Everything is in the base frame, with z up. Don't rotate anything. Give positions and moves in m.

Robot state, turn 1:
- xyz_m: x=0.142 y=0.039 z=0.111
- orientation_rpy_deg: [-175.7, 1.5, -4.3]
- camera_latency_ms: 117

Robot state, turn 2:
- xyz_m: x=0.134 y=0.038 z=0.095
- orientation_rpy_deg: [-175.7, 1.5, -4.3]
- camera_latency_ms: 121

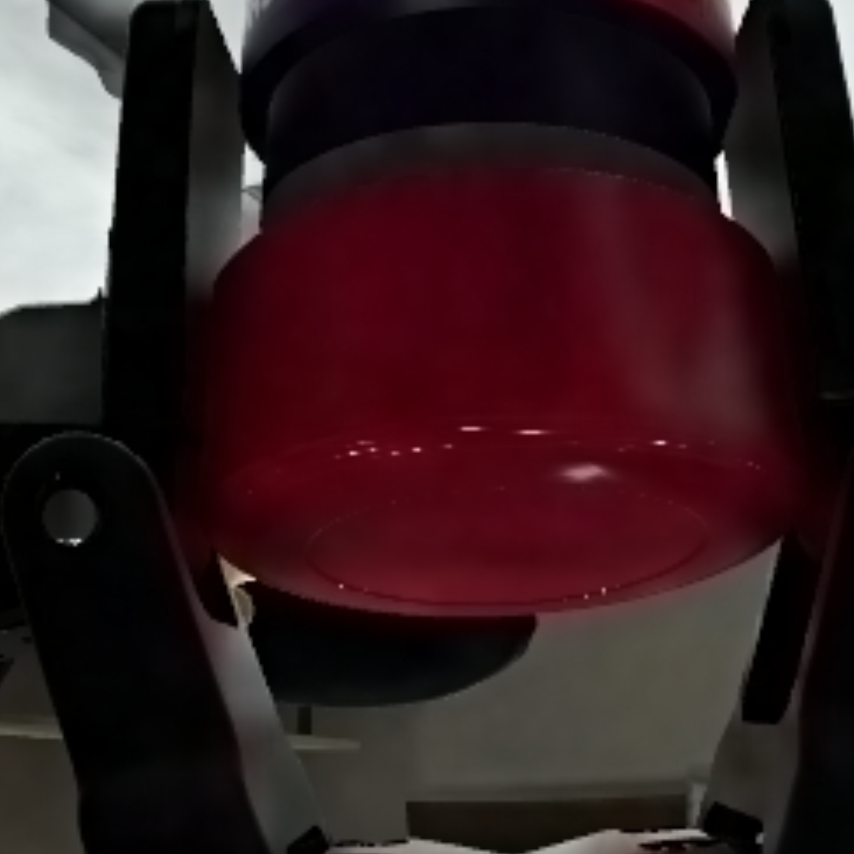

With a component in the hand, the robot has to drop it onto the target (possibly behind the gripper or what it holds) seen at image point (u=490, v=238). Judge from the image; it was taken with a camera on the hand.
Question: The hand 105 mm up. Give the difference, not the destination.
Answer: x=0.000 y=0.000 z=0.105
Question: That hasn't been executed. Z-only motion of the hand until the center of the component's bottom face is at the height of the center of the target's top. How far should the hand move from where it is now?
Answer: x=0.000 y=0.000 z=-0.008
